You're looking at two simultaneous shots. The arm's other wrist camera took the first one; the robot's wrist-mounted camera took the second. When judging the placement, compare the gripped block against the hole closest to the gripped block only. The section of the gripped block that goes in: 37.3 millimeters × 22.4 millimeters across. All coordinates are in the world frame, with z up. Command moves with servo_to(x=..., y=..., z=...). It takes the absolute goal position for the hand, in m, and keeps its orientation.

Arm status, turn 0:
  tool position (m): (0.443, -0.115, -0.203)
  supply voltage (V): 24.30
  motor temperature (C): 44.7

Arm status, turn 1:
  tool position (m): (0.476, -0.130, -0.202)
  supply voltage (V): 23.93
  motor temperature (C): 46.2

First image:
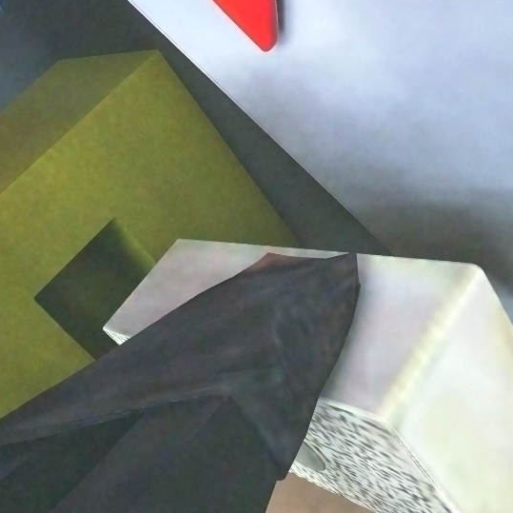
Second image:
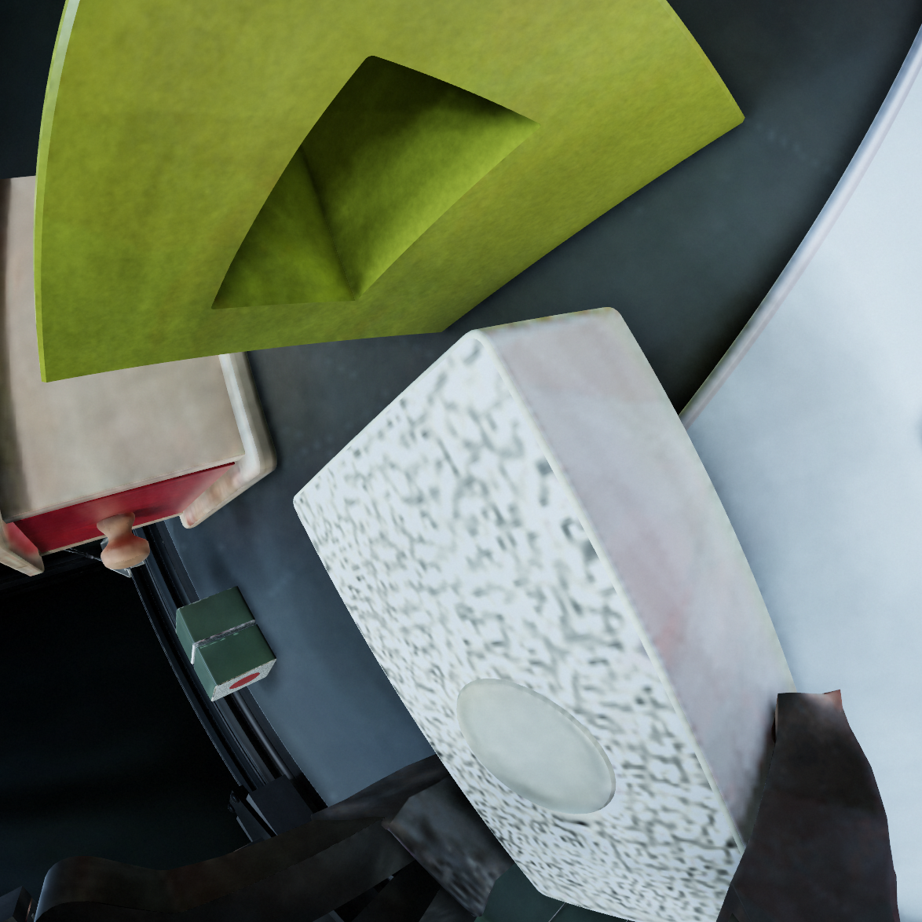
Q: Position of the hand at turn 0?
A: (0.443, -0.115, -0.203)
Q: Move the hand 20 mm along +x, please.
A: servo_to(x=0.496, y=-0.130, z=-0.202)
